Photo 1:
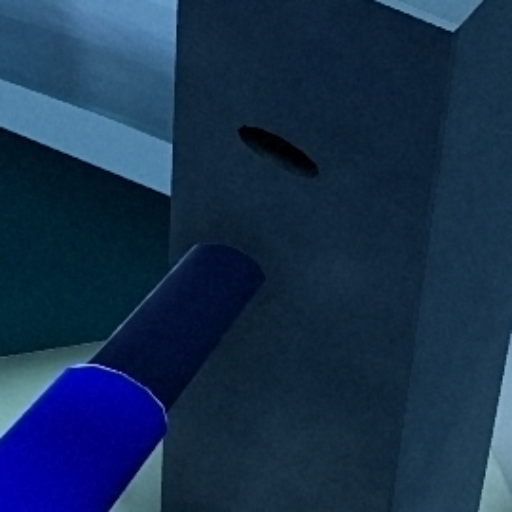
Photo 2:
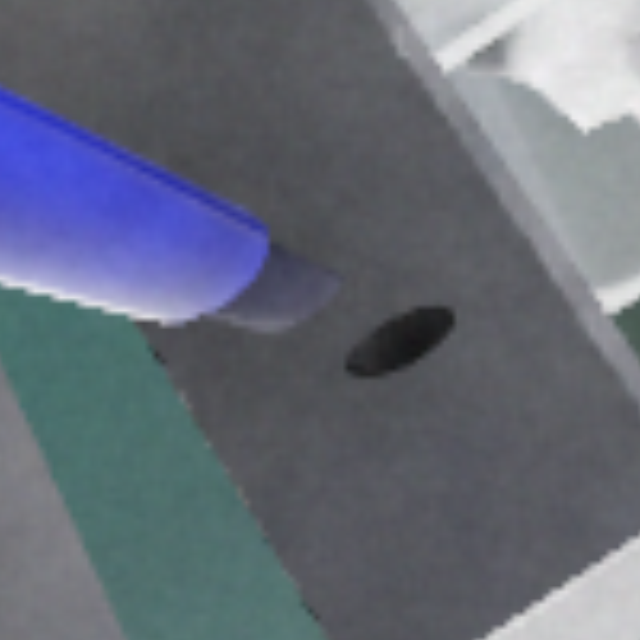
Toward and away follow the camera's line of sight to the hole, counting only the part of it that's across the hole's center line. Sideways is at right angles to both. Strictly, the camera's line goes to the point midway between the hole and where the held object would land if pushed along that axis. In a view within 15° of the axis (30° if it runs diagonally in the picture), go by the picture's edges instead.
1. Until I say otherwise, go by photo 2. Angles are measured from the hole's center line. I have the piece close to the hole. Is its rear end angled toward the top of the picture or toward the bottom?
Bottom

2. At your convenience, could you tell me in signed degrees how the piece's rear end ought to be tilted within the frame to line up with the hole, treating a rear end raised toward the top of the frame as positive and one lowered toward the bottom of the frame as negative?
+5°

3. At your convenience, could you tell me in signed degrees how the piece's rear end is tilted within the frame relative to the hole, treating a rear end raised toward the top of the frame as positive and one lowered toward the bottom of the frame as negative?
-5°

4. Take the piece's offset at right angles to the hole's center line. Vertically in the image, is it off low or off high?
High

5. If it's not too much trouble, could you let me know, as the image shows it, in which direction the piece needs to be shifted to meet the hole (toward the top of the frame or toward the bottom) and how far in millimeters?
Toward the bottom of the frame, 1 mm

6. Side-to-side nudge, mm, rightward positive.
4 mm

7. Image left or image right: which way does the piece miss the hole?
Image left

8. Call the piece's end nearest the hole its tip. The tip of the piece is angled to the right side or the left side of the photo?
It is angled to the right side.
